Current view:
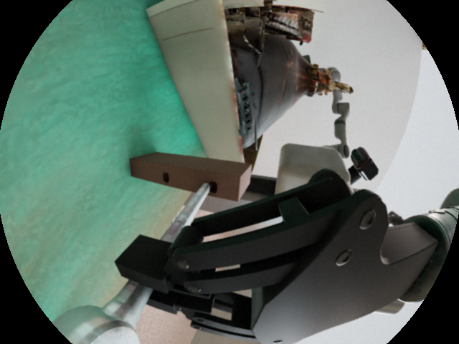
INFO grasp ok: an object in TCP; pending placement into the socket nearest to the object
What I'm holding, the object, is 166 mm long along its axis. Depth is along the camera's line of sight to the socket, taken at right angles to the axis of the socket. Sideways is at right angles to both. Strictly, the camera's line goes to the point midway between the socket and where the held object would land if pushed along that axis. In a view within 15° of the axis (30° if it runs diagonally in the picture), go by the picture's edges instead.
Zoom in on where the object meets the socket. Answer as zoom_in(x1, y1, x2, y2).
zoom_in(170, 140, 270, 240)
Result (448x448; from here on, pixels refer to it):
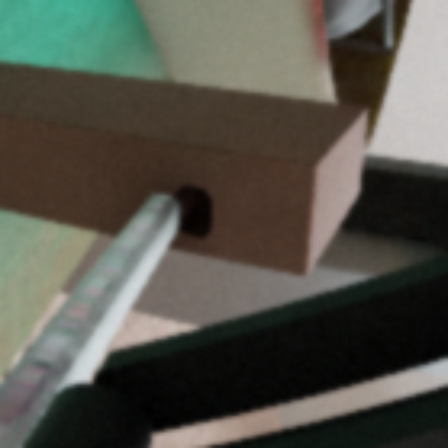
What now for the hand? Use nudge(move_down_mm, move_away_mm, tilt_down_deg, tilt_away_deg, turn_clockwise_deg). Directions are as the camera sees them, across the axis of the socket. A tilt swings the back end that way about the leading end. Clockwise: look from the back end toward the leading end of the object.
nudge(3.6, -3.5, -7, 11, 0)
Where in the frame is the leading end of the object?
(163, 213)
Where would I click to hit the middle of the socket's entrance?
(192, 212)
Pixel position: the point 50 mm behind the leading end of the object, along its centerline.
(90, 321)
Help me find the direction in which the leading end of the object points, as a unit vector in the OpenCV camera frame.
[0.09, -0.24, 0.97]
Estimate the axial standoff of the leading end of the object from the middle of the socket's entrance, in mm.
3.8 mm
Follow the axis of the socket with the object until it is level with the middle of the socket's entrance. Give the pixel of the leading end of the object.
(171, 207)
